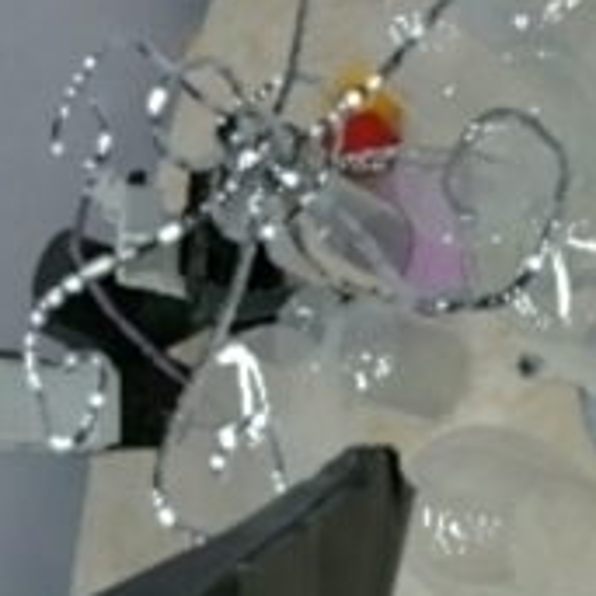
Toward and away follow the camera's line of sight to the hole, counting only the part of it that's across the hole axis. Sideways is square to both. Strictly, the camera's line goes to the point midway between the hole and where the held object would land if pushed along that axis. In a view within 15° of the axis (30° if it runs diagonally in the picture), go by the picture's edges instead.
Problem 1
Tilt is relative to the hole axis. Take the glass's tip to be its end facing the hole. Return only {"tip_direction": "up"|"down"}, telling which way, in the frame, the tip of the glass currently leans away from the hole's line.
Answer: {"tip_direction": "down"}
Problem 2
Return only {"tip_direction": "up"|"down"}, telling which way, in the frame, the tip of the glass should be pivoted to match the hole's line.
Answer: {"tip_direction": "up"}
